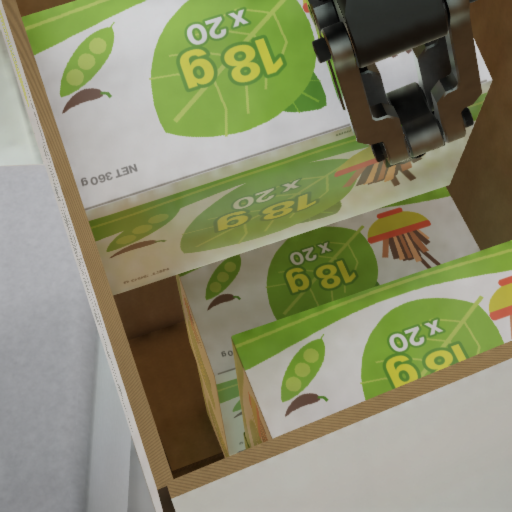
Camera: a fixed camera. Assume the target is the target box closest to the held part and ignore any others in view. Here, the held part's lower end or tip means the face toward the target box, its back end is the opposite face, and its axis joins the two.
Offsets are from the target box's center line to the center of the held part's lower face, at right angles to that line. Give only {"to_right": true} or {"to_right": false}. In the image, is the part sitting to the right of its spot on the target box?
{"to_right": false}
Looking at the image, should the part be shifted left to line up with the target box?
No
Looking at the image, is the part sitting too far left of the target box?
Yes
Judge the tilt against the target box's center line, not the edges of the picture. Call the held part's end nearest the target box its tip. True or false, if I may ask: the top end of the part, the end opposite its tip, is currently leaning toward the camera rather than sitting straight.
True
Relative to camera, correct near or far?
Far
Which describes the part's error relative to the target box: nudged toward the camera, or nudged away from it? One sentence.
It's nudged toward the camera.
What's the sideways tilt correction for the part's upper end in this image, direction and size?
Left, 2°
